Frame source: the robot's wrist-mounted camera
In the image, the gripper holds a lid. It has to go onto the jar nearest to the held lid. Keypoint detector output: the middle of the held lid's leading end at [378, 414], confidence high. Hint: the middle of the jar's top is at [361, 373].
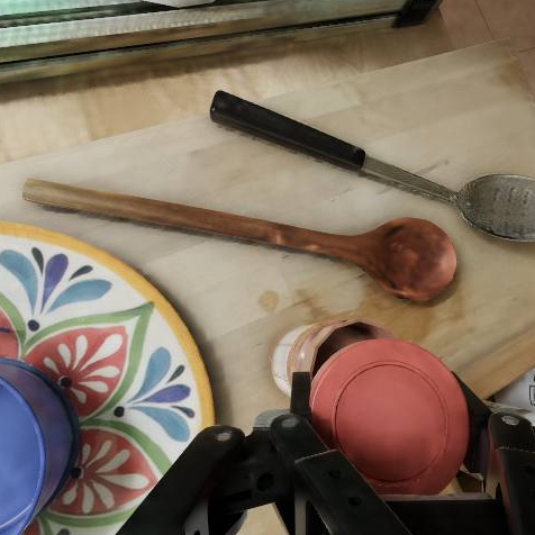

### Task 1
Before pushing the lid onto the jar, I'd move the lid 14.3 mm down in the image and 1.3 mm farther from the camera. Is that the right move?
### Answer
No. That move goes the wrong way. Tilt the lid's back end 14° farther from the camera, pivoting on its leading end. Shift the lid 14.3 mm up in the image and 1.3 mm farther from the camera. Then slide it straight on.
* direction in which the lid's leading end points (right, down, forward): [-0.03, 0.20, 0.98]
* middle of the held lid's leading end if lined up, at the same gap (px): [389, 377]
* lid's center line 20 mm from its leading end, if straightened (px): [404, 423]
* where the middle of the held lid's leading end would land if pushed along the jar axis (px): [351, 403]
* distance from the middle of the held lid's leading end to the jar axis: 14.4 mm
